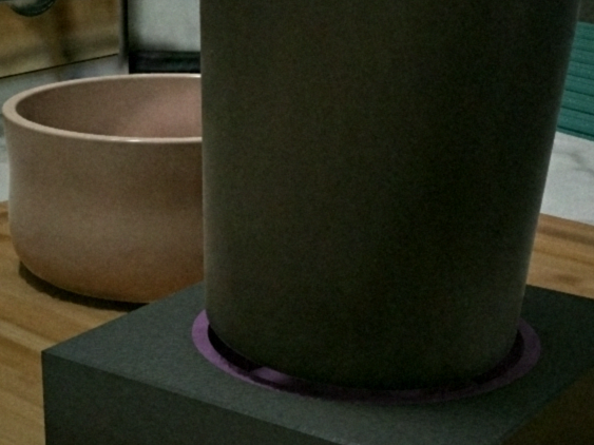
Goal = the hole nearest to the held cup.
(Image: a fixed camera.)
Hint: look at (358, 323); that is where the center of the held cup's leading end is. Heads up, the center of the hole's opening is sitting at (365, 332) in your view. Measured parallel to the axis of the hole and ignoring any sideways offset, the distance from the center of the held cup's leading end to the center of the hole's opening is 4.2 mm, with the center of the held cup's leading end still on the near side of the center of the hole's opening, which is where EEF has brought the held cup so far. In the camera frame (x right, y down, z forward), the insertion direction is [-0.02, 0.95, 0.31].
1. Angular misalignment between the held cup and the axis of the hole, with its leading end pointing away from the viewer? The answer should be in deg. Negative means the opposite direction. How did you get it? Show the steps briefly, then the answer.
Leading end at (358, 323)
50 mm back along its center line: (375, 115)
If it were straight, that would be at (365, 112)
The difference has a component of 2.9 px toward the viewer
At about 0.97 px/mm, that's 2.9 / 0.97 = 3.0 mm
Its top leans asin(3.0 / 50) = 3° that way, so its leading end points away from the viewer
Answer: +3
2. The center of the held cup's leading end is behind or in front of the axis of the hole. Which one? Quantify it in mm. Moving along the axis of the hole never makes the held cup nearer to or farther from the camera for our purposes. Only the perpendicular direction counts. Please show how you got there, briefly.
Leading end at (358, 323), hole at (365, 332)
Gap along the axis ≈ 4.2 mm
Pushed straight in, it lands at (358, 339)
Its miss has a component of 7.7 px toward the viewer
Scale that way ≈ 1.59 px/mm
Offset = 7.7 / 1.59 = 4.8 mm
Answer: In front, 4.8 mm
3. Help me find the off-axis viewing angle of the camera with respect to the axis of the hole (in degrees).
68°
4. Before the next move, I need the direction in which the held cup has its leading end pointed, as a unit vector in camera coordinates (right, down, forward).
[-0.07, 0.93, 0.36]
